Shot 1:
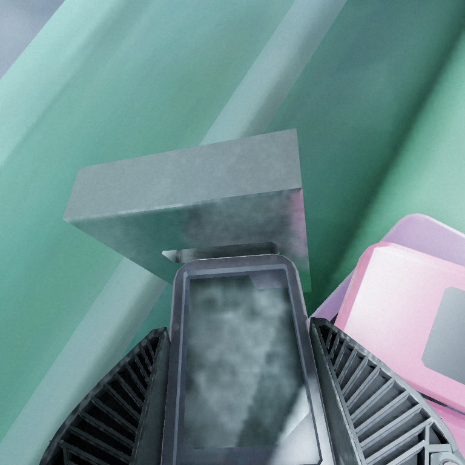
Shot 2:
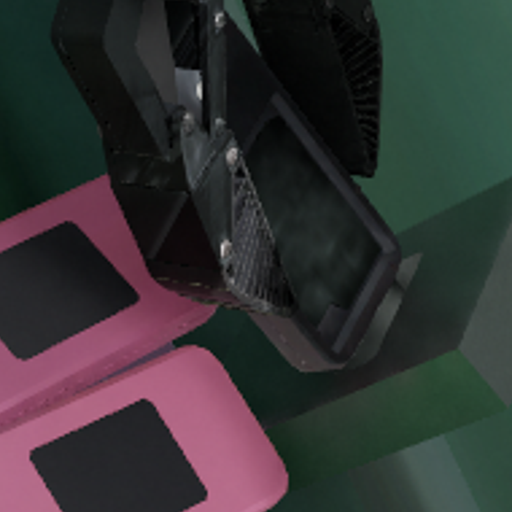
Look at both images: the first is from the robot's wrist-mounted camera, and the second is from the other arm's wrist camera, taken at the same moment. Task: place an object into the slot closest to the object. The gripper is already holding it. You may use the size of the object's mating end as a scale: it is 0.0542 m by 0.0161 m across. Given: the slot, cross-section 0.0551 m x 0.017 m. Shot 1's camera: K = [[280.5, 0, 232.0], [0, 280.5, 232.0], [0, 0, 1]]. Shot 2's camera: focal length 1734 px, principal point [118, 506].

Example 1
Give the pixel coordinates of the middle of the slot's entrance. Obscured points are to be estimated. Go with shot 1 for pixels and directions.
[219, 253]
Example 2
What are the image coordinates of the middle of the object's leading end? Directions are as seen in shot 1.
[235, 262]
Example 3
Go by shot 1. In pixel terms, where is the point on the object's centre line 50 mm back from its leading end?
[242, 382]
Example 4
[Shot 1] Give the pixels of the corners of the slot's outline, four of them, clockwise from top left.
[159, 251], [275, 241], [280, 255], [174, 263]
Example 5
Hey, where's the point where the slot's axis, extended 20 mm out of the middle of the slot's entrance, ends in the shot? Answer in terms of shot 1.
[217, 295]
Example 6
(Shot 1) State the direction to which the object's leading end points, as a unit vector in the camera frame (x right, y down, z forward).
[-0.05, -0.81, 0.58]
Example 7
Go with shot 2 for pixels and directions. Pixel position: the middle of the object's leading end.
[360, 319]
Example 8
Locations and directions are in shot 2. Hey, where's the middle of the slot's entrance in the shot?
[379, 312]
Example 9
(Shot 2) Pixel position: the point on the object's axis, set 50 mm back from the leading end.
[270, 205]
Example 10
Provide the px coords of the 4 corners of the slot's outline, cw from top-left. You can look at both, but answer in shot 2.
[385, 268], [425, 249], [373, 359], [332, 377]
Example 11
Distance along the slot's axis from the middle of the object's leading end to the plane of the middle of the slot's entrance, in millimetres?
4 mm
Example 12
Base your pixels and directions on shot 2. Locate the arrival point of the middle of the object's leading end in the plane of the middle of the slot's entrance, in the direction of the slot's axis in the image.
[368, 328]
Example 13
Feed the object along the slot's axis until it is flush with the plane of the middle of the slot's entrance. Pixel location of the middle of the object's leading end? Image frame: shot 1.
[235, 254]
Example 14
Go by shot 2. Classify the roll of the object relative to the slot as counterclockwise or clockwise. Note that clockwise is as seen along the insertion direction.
clockwise
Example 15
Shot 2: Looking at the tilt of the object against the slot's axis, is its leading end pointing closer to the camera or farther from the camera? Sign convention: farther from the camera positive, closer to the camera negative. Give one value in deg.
10.3
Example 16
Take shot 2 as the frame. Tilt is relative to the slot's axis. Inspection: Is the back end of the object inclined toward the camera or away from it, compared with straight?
The back end is inclined 10.3° toward the camera.
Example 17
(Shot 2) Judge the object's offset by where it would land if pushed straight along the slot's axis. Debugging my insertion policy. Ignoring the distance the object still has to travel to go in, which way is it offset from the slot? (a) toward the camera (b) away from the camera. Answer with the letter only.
a
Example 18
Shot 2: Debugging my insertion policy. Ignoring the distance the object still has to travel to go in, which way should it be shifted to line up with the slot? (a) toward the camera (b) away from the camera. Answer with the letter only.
b
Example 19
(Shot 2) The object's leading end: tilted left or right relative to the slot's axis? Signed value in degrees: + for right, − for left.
-1.9
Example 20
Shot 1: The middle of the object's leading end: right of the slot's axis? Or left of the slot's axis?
right
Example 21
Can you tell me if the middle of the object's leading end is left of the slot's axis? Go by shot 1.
no
